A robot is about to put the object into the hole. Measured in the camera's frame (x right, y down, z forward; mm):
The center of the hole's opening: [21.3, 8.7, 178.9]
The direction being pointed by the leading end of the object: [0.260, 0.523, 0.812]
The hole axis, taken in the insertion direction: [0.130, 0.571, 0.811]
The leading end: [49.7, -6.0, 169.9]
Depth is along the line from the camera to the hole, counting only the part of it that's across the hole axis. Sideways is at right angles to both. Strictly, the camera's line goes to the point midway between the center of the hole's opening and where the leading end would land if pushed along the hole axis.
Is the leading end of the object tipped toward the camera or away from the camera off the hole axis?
away
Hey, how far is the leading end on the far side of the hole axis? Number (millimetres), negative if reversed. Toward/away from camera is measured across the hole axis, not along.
+11.7
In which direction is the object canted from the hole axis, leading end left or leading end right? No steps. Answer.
right
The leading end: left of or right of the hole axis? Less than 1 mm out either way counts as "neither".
right
